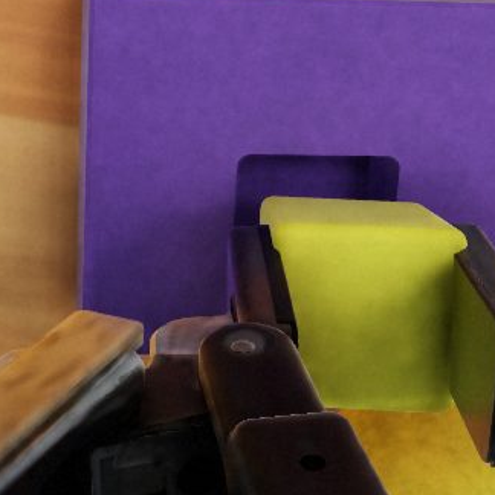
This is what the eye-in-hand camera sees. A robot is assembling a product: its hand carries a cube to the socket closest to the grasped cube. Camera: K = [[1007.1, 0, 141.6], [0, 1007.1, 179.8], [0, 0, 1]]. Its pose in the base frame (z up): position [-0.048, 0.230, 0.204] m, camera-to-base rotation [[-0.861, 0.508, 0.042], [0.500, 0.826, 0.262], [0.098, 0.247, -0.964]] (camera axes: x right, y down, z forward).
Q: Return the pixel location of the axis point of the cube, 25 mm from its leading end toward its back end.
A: [361, 314]

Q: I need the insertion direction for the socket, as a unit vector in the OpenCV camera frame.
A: [-0.10, -0.25, 0.96]

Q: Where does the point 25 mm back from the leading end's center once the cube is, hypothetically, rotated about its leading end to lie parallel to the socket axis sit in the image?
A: [381, 331]

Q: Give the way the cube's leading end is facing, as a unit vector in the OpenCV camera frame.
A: [0.03, -0.14, 0.99]

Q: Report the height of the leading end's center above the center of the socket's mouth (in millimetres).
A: 6.7 mm

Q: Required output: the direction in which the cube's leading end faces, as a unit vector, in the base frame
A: [-0.06, 0.16, -0.98]

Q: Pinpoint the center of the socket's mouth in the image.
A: [313, 235]

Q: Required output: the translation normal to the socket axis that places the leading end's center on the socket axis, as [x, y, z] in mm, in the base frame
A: [-0.7, -6.5, 0.0]

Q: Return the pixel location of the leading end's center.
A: [336, 277]

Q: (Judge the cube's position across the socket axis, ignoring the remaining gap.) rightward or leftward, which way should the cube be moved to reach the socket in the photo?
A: leftward

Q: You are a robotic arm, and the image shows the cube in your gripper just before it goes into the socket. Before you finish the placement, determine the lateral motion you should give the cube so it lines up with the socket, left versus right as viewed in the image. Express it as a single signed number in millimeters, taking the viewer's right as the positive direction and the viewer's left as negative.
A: -2.7 mm

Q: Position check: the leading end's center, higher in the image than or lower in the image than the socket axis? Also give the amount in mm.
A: Lower, 6.0 mm

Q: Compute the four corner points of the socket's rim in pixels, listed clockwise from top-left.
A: [237, 154], [400, 156], [385, 311], [228, 312]

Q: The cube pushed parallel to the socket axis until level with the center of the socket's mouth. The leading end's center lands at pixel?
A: [326, 265]

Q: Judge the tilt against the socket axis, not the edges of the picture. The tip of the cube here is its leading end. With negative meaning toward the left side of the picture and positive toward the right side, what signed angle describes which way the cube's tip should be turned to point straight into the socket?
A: -7.5°

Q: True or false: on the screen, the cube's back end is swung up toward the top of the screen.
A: True

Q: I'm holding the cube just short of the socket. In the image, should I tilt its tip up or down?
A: Up
